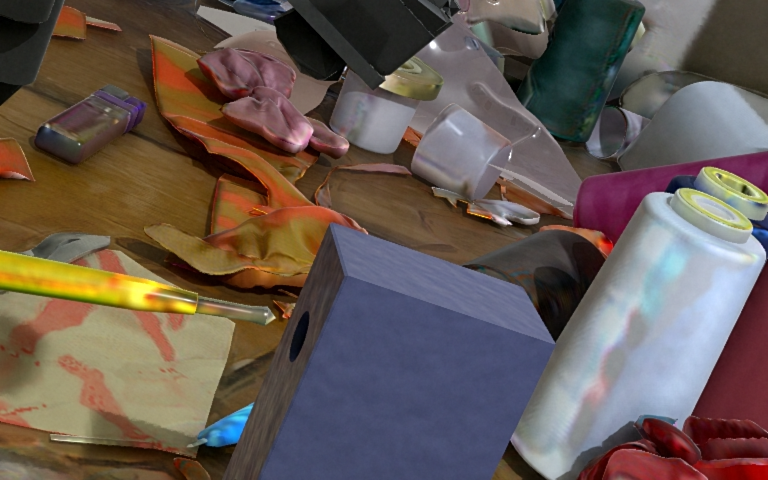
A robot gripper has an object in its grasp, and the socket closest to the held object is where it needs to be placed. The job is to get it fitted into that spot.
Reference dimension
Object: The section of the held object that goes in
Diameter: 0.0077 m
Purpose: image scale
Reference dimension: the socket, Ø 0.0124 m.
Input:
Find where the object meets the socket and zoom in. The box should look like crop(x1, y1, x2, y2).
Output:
crop(150, 250, 360, 460)
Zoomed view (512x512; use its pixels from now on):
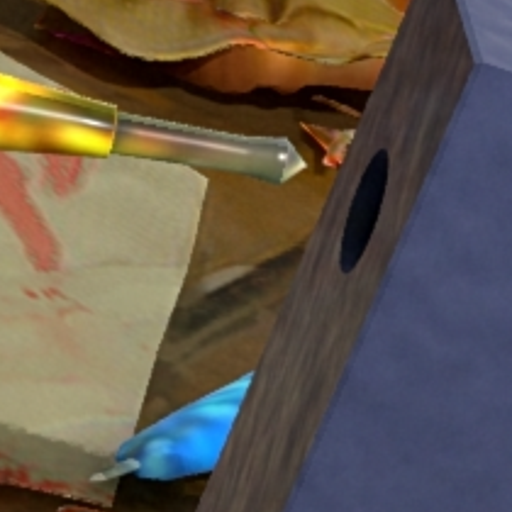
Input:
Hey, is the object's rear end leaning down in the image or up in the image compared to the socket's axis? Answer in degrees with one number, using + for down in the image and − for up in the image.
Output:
8
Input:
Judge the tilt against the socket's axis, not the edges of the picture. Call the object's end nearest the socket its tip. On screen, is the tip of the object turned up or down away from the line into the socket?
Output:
up
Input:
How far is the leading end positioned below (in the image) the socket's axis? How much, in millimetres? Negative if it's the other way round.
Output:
-2.4
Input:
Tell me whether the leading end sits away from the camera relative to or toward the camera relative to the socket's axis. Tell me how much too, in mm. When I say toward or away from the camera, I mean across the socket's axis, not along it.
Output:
Toward, 1.5 mm
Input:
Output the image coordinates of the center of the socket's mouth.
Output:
[364, 211]
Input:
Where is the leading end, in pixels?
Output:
[306, 166]
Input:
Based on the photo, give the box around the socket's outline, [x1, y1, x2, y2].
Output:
[339, 147, 389, 274]
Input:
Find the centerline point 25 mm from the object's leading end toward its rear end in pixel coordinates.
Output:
[41, 120]
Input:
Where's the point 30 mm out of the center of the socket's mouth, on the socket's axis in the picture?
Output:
[62, 115]
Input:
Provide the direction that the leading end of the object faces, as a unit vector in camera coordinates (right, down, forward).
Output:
[0.97, 0.18, 0.18]
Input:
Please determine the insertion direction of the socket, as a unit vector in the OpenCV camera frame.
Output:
[0.91, 0.31, 0.26]
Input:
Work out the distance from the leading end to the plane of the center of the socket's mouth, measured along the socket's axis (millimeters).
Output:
6.9 mm
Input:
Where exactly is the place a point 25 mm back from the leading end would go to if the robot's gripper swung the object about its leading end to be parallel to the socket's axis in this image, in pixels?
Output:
[52, 85]
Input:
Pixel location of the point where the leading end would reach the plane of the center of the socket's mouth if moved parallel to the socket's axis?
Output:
[375, 188]
